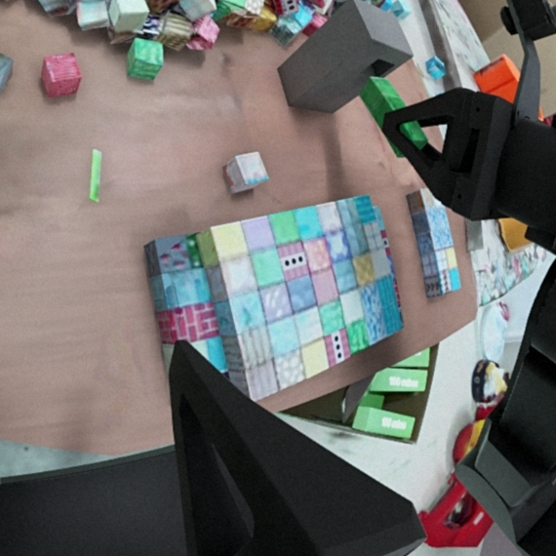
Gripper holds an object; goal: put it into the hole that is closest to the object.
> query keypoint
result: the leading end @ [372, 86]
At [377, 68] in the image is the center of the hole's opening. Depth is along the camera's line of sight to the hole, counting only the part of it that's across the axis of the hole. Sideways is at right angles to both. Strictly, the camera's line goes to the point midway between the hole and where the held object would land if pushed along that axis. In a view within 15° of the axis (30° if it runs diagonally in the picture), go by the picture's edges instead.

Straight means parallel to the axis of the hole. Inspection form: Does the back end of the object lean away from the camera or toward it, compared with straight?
The back end leans 7° toward the camera.
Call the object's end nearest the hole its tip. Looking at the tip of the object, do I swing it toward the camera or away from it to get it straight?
Toward
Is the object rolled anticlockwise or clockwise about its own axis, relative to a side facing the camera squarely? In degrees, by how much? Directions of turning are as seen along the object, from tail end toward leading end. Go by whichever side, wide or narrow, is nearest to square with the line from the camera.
32° anticlockwise
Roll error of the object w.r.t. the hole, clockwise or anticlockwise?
anticlockwise
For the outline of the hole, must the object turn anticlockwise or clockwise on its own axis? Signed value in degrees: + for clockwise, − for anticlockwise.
7
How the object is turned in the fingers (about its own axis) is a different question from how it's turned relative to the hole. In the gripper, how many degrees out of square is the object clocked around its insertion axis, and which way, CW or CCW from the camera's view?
7° CCW
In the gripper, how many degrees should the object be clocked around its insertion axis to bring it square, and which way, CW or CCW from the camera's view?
7° CW
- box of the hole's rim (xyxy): [359, 58, 395, 78]
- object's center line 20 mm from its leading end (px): [386, 106]
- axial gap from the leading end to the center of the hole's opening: 10.0 mm
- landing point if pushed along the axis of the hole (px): [368, 75]
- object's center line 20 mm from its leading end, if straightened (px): [380, 110]
